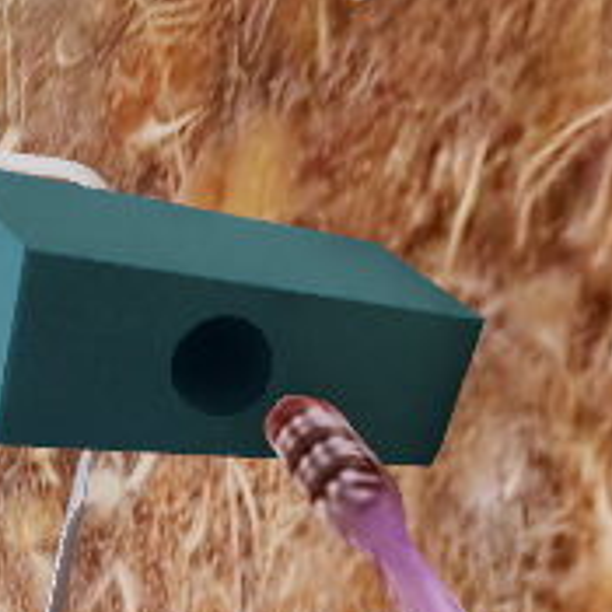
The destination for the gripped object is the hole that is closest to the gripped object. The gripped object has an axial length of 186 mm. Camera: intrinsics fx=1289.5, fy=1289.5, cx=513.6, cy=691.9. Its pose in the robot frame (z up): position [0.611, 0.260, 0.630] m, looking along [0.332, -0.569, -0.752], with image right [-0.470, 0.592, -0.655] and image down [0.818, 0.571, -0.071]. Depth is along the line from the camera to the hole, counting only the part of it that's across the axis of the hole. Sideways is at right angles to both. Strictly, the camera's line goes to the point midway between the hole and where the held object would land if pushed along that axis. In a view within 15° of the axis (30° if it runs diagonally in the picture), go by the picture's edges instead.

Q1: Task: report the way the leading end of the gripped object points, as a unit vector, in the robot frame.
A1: [-0.13, -0.99, -0.10]

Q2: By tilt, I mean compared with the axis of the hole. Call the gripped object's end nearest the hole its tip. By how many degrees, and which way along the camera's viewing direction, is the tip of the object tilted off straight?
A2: 3° away from the camera

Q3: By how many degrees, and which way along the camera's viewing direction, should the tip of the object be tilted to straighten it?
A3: 3° toward the camera

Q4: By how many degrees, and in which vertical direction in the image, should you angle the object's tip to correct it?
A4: 9° down

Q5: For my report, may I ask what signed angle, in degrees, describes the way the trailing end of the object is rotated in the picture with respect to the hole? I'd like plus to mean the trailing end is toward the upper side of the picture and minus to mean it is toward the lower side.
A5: -9°

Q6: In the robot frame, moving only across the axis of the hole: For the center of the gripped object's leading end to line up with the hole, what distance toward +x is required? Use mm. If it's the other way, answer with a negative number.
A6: 1

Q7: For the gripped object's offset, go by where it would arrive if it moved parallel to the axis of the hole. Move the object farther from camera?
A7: No

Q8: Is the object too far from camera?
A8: Yes

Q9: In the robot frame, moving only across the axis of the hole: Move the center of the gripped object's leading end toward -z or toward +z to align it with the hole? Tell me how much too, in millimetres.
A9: +z, 4 mm
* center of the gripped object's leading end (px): (295, 412)
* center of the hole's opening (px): (223, 368)
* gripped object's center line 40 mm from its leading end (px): (393, 560)
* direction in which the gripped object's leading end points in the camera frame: [-0.46, -0.66, 0.60]
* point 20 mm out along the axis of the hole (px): (281, 422)

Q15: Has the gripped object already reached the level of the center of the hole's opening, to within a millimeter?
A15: no
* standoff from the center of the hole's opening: 17 mm
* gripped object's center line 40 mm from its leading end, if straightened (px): (431, 535)
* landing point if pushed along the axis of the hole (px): (246, 369)
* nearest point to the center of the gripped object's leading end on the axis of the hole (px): (270, 412)
